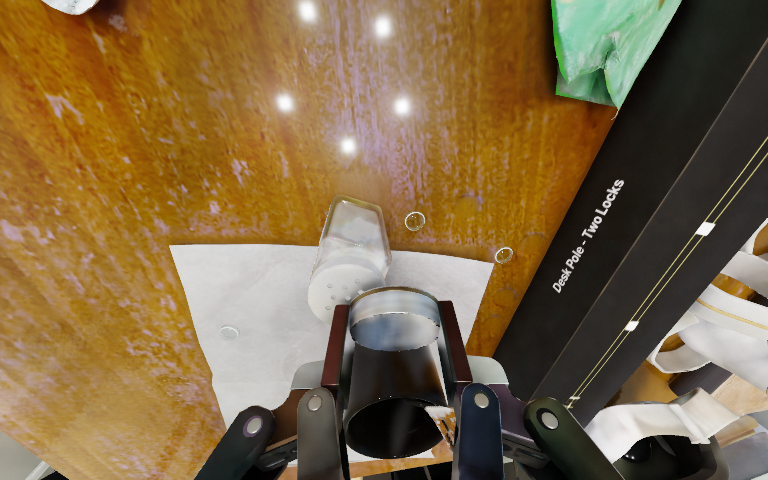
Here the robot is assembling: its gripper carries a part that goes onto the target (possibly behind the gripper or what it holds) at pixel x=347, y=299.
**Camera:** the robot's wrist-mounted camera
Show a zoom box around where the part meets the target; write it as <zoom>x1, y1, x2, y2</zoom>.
<zoom>250, 130, 510, 390</zoom>
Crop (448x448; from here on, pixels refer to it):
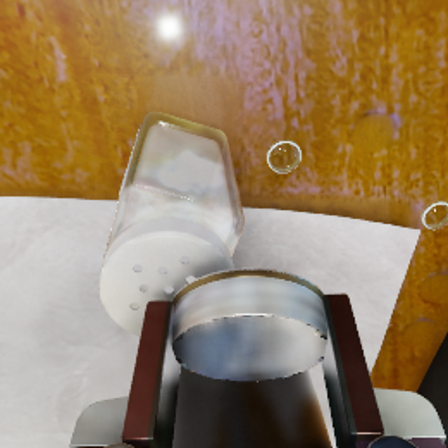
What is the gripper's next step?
Swing the part's back end 4.3° to the right and 21.2° nearer to the camera, pivoting on its leading end. Move the part 23 mm to the left and 1 mm nearer to the camera. Then guide it straight on.
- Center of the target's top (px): x=168, y=291
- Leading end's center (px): x=248, y=309
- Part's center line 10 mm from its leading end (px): x=250, y=343
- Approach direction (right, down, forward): [-0.08, -0.44, 0.89]
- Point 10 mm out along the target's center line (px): x=166, y=314
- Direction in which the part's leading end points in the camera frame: [-0.01, -0.74, 0.68]
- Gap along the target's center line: 9 mm
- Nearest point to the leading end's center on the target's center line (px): x=166, y=312
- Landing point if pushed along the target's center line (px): x=245, y=289
